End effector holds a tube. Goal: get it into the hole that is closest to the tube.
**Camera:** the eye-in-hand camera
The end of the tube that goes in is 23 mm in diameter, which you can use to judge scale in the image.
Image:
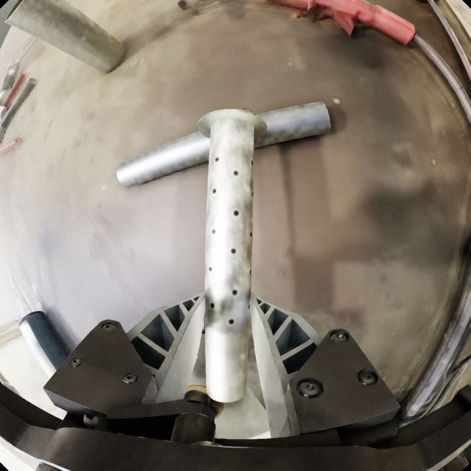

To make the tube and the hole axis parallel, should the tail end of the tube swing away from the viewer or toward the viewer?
Toward
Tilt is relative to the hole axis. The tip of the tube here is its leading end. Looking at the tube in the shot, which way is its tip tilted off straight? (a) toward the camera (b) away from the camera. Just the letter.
a
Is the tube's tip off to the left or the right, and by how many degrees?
The right, 13°
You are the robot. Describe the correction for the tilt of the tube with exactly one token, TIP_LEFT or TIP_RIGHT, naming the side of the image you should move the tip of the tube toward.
TIP_LEFT
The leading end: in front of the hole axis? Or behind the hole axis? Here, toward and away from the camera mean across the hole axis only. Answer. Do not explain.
Behind
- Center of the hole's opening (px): (199, 402)
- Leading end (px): (226, 390)
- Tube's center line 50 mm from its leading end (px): (227, 315)
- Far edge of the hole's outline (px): (205, 387)
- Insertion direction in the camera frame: [-0.23, 0.96, 0.16]
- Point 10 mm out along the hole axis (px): (202, 392)
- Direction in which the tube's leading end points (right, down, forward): [-0.03, 1.00, -0.01]
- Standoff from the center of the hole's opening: 5.1 mm
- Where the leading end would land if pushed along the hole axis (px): (224, 395)
